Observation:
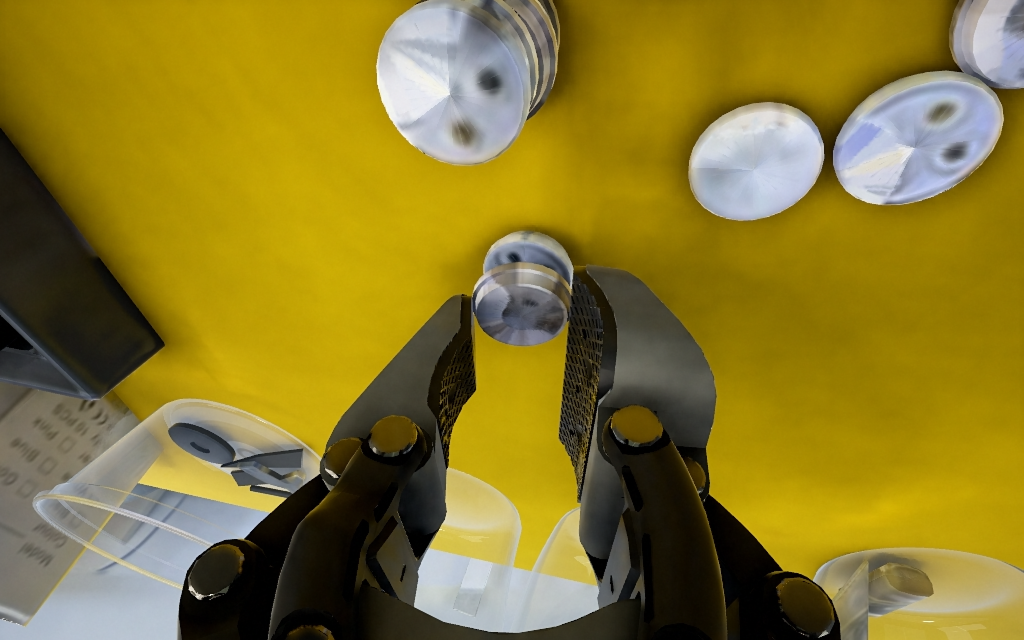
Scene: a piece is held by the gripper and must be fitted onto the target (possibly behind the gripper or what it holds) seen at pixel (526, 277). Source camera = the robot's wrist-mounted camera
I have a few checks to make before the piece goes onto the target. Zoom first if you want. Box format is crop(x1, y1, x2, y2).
crop(420, 130, 650, 360)
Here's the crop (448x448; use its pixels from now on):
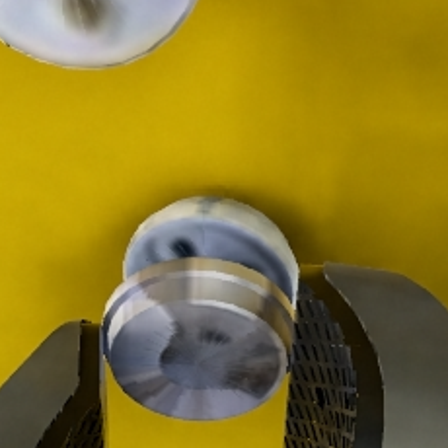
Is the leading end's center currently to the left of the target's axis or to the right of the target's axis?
right
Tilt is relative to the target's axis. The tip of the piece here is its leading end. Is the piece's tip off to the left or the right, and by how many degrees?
The left, 11°
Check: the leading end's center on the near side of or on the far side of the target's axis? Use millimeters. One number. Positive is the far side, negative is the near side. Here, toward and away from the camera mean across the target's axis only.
-4
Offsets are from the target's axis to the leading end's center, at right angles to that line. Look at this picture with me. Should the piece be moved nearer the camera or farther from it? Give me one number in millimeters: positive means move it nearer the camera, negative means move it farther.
-4 mm
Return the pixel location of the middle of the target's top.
[207, 288]
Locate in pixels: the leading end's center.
[199, 328]
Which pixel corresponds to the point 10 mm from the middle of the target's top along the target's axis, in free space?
[192, 334]
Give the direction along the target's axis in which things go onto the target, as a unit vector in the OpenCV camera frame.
[0.23, -0.69, 0.68]
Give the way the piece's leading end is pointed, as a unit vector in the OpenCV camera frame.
[0.05, -0.74, 0.68]
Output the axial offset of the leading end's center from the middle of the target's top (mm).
13
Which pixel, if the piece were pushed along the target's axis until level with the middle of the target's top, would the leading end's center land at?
[219, 268]
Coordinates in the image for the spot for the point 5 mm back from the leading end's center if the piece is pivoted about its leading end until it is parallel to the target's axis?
[191, 354]
